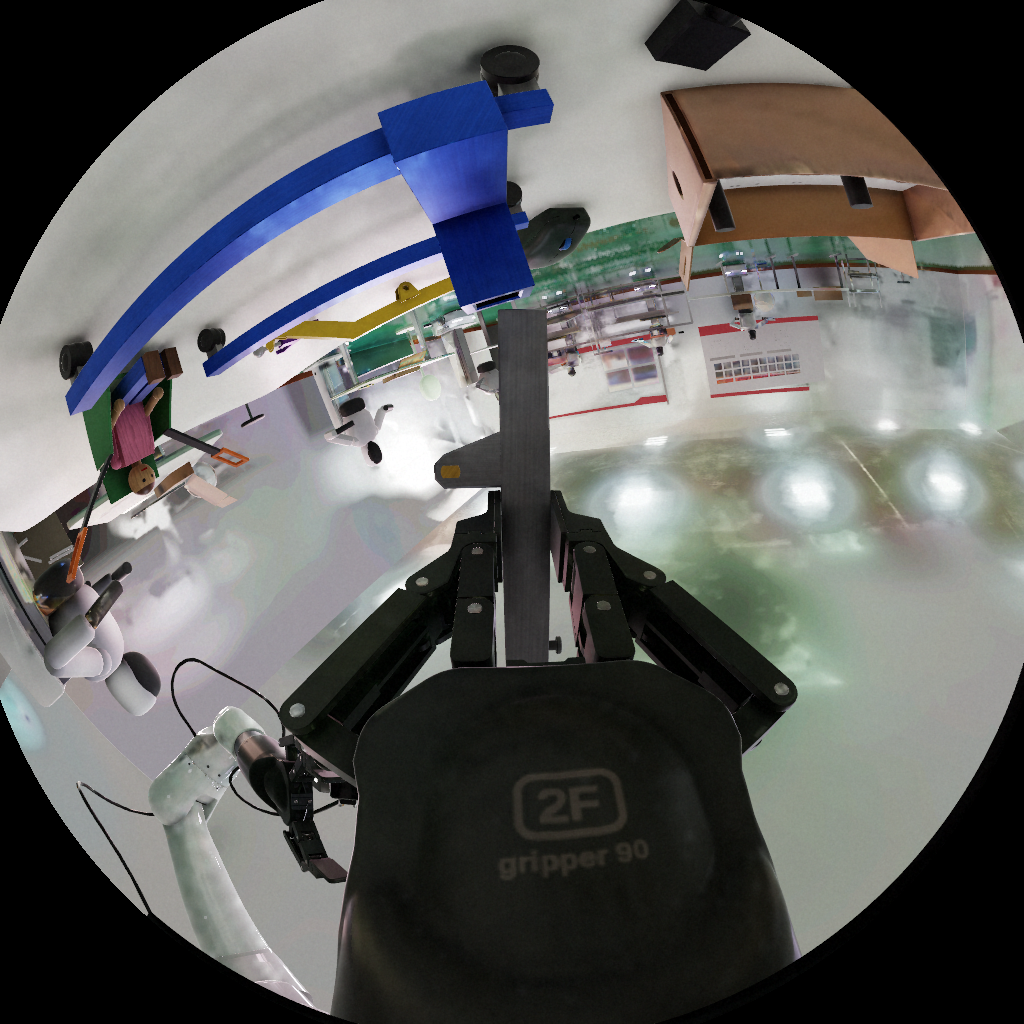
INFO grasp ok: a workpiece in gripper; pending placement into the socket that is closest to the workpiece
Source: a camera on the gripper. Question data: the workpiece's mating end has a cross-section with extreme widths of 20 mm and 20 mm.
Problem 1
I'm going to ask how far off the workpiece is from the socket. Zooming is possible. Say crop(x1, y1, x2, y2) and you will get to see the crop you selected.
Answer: crop(430, 260, 650, 480)
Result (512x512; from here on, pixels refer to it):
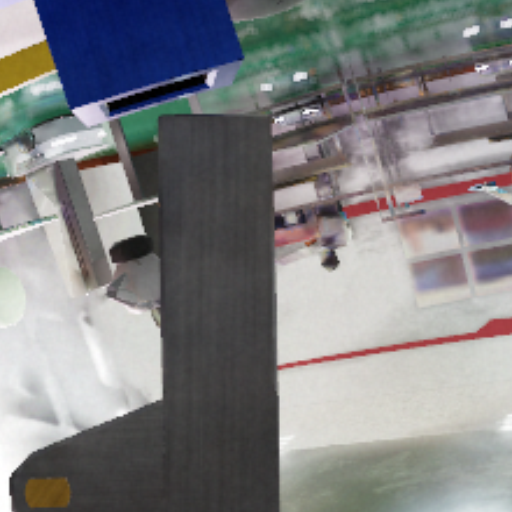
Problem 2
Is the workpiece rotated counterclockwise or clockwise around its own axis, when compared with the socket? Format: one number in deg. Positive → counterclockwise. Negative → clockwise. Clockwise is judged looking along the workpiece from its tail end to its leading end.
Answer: -2
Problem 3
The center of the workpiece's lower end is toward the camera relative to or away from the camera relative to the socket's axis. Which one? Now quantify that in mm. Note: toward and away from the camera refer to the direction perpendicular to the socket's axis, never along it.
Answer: Can't tell exactly from this view: probably between 17 mm toward and 3 mm toward. I'd look again from closer, or from another side.
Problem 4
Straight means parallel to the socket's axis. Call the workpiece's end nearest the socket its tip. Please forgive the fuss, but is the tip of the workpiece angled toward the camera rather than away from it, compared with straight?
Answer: No
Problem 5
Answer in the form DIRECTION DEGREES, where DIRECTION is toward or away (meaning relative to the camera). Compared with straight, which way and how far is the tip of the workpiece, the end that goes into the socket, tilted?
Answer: away 15
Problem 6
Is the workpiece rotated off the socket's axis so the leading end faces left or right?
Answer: Right
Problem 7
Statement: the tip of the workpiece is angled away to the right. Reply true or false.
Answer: true
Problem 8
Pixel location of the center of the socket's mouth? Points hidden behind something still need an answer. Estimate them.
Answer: [158, 94]
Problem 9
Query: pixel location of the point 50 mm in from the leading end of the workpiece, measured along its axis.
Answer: [217, 392]
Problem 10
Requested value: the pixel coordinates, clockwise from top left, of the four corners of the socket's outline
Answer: [101, 104], [214, 71], [209, 87], [109, 116]
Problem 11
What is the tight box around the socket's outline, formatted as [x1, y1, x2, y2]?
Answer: [101, 71, 214, 116]
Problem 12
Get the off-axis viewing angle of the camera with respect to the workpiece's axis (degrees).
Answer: 70 deg
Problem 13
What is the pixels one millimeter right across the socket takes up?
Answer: 5.2
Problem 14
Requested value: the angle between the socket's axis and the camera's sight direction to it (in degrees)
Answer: 82 deg
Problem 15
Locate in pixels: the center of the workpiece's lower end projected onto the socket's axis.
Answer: [174, 144]
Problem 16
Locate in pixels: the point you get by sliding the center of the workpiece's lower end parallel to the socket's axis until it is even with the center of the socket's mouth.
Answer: [195, 79]
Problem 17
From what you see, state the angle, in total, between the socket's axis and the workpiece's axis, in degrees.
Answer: 21 deg
